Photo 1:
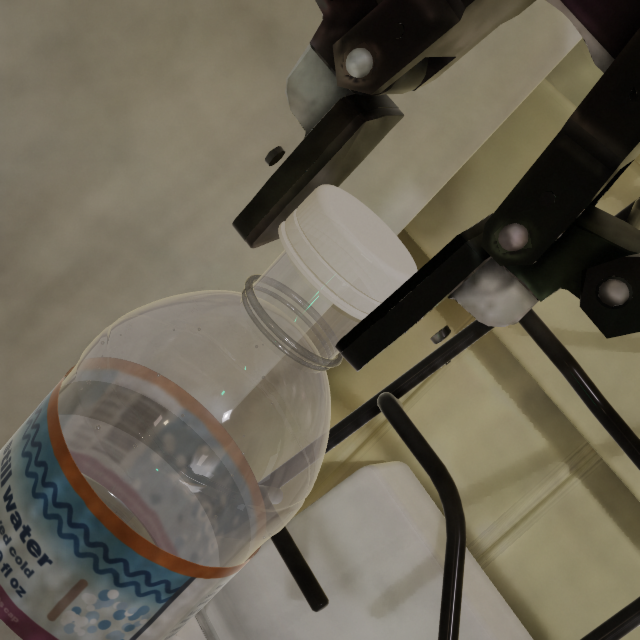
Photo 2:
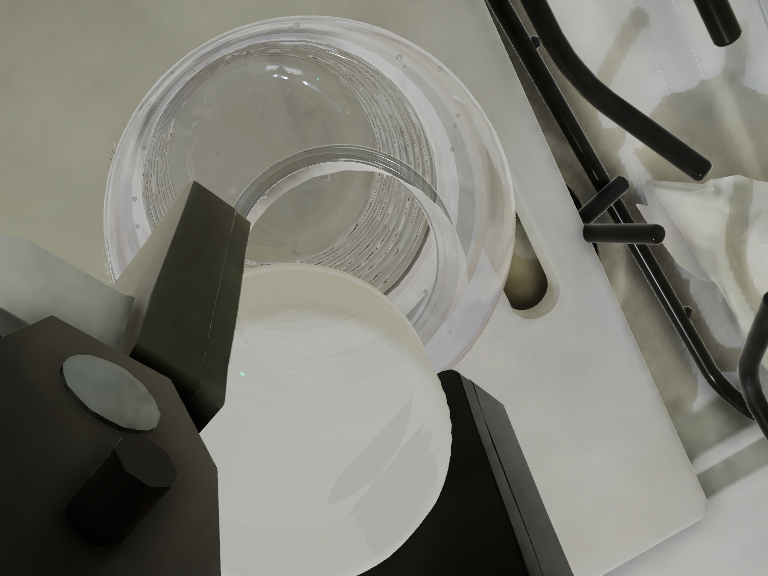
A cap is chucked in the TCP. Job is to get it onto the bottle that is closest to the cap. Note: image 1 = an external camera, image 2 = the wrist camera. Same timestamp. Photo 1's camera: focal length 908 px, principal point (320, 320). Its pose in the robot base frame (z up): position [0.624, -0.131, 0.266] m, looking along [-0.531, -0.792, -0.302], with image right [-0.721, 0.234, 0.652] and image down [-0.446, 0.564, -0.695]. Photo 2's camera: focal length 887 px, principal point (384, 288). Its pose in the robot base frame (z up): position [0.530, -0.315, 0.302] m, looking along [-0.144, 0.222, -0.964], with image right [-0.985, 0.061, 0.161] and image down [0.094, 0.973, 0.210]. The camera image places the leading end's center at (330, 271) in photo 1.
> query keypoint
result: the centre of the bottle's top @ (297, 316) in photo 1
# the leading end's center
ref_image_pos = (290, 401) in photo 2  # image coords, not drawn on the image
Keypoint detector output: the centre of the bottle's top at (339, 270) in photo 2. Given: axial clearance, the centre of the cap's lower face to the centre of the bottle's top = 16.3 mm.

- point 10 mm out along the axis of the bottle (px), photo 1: (326, 285)
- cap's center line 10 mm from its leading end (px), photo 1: (363, 238)
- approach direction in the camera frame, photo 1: [-0.65, 0.70, 0.30]
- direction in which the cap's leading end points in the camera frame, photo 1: [-0.66, 0.66, 0.35]
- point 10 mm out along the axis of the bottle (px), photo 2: (350, 288)
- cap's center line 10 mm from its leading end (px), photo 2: (296, 445)
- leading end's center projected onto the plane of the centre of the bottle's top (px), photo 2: (282, 355)
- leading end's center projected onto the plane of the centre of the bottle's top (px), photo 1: (280, 326)

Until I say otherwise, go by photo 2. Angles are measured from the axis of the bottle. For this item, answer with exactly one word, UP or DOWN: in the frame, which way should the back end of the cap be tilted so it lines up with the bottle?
UP

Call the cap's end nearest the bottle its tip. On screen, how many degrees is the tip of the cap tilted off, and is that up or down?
3.3°, up

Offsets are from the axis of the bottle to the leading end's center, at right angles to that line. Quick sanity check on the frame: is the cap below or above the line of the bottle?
Below

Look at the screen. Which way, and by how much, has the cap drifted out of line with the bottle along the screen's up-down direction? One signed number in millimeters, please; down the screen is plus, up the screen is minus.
+10 mm
